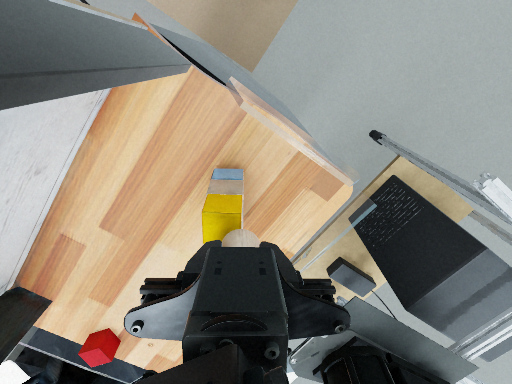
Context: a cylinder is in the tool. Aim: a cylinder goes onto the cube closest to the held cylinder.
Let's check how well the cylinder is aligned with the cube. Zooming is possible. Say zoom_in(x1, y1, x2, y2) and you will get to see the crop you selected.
zoom_in(170, 150, 300, 280)
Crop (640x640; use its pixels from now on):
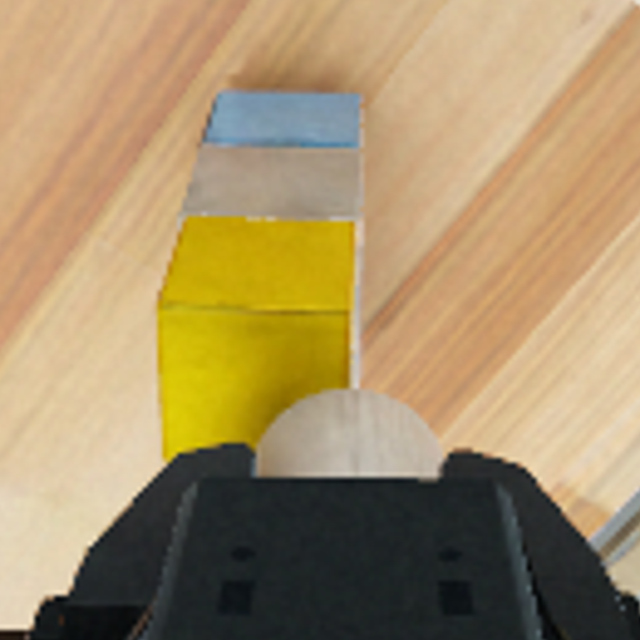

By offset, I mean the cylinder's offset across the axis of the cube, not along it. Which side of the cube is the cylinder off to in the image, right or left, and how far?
Right, 15.1 mm

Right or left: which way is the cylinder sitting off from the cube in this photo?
right

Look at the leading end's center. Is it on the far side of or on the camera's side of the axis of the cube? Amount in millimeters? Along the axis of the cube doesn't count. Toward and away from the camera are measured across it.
9.5 mm to the far side

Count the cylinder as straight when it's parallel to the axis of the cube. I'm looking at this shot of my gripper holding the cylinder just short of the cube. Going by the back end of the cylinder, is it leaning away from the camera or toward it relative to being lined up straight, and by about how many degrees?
Toward the camera, 11°

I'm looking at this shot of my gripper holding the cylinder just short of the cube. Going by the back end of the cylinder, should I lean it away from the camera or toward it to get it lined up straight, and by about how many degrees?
Away from the camera, 11°
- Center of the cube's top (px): [253, 390]
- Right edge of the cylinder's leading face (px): [446, 486]
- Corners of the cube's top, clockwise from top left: [153, 304], [352, 310], [347, 471], [160, 466]
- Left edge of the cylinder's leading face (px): [251, 470]
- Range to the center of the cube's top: 20.2 cm
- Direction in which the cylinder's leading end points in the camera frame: [-0.05, -0.25, 0.97]
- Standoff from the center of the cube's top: 6.4 mm
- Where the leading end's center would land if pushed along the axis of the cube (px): [350, 452]
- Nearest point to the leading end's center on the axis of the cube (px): [249, 415]
